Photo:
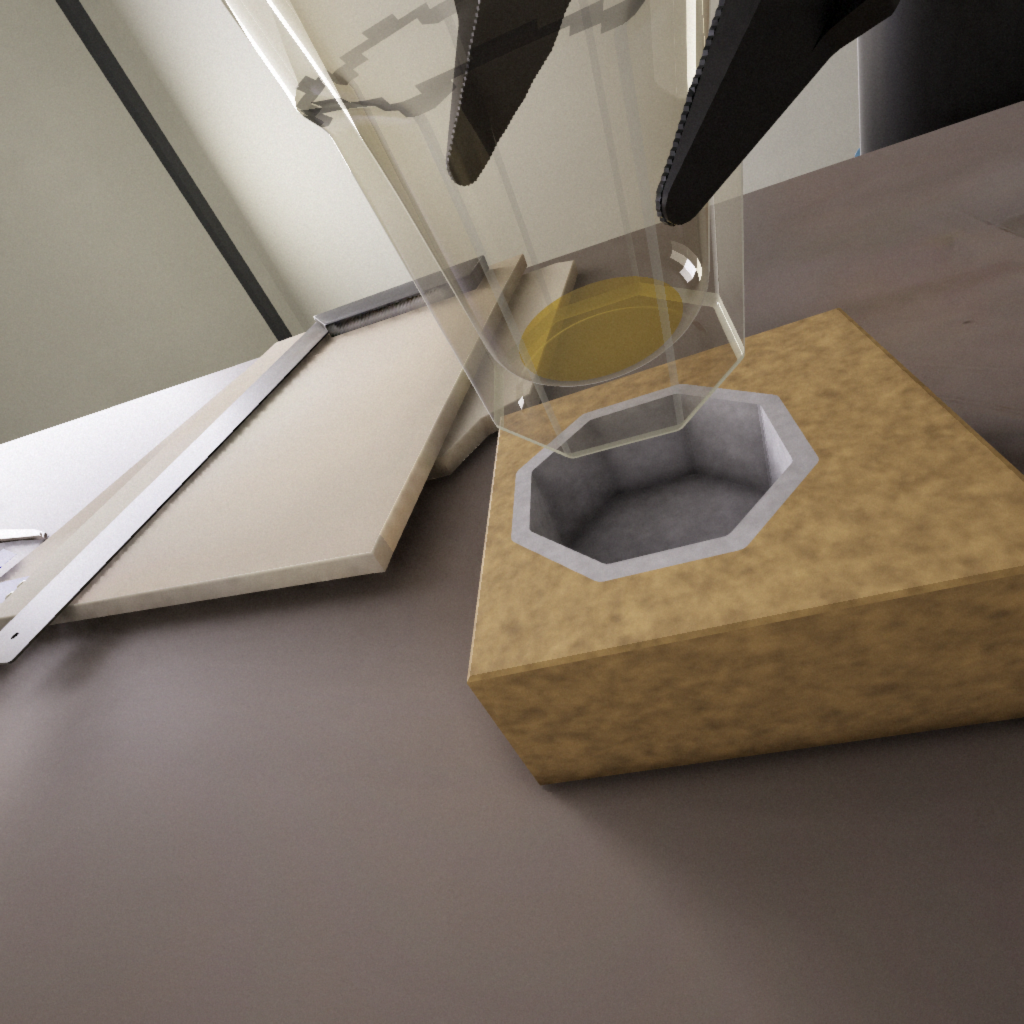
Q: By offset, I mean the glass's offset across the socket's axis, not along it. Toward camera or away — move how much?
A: 12.4 mm toward the camera.

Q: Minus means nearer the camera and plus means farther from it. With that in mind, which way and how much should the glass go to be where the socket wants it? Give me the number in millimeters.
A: -12.4 mm

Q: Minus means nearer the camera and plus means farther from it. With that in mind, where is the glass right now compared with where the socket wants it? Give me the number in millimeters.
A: +12.4 mm

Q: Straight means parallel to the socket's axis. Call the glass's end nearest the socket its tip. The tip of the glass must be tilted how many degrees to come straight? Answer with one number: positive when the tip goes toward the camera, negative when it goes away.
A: +11°

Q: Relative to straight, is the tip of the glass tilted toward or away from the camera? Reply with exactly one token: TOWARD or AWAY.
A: AWAY

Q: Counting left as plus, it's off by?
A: 1.7 mm

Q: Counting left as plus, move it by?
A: -1.7 mm
